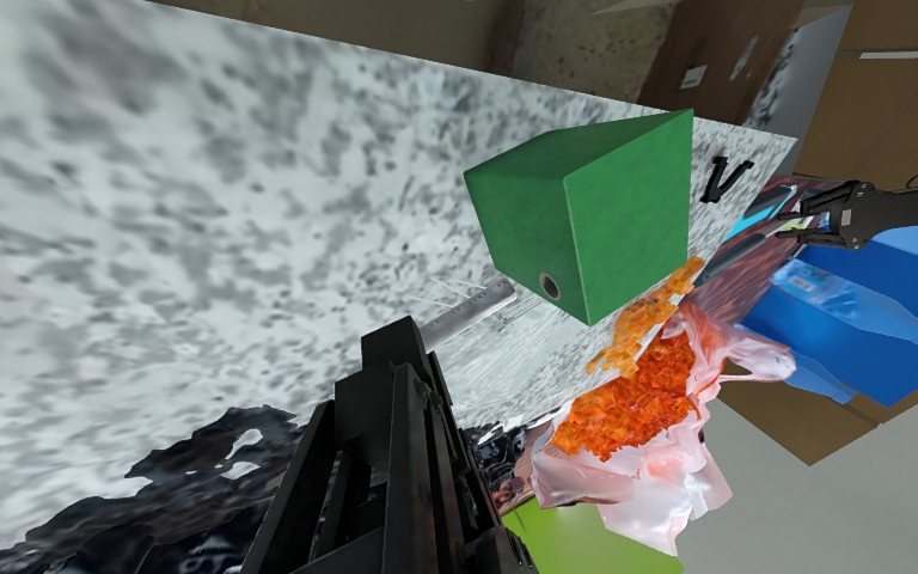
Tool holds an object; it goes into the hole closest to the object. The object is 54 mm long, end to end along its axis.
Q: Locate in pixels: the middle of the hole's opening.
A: (549, 286)
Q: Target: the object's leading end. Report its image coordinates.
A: (509, 288)
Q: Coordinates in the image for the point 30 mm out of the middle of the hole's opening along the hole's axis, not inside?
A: (477, 331)
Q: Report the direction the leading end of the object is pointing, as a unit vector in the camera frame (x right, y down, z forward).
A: [0.85, -0.49, 0.19]
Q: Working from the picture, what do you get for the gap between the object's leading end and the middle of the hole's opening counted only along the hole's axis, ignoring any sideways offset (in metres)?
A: 0.0148
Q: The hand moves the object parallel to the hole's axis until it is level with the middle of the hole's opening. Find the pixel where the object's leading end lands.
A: (545, 266)
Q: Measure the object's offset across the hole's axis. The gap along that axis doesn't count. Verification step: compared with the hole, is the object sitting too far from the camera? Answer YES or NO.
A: NO
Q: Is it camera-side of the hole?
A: Yes.
